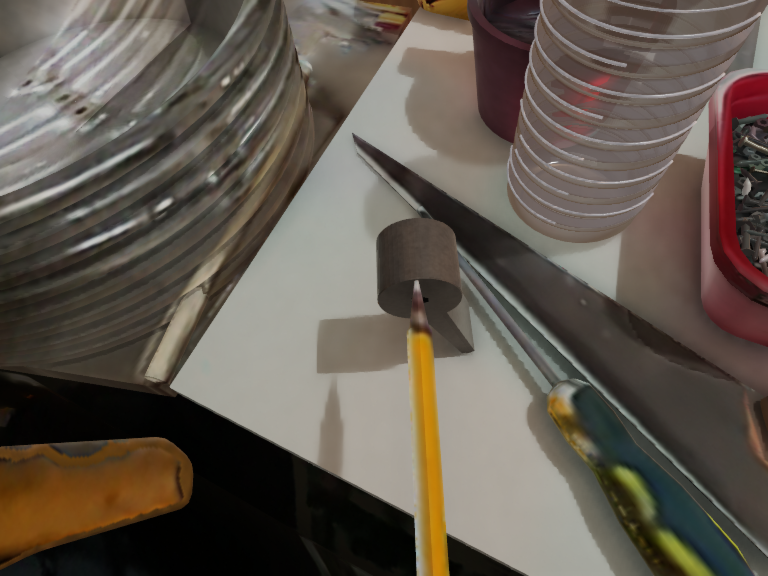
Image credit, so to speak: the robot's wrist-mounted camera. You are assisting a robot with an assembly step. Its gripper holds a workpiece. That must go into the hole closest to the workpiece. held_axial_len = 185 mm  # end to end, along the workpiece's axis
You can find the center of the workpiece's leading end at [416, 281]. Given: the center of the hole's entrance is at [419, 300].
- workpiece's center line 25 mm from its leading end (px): [419, 335]
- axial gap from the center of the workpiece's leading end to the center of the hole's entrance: 1.8 mm
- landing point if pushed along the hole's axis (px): [416, 277]
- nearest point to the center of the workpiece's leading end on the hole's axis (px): [420, 303]
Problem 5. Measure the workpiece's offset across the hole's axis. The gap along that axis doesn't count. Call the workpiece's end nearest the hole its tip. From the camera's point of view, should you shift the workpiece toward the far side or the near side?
The far side
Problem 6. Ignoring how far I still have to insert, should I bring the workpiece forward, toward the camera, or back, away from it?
I should bring it back.
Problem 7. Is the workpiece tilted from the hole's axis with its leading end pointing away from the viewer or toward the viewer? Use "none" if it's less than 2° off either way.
none
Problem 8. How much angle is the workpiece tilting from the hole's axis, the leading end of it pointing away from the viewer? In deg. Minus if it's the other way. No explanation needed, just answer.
0
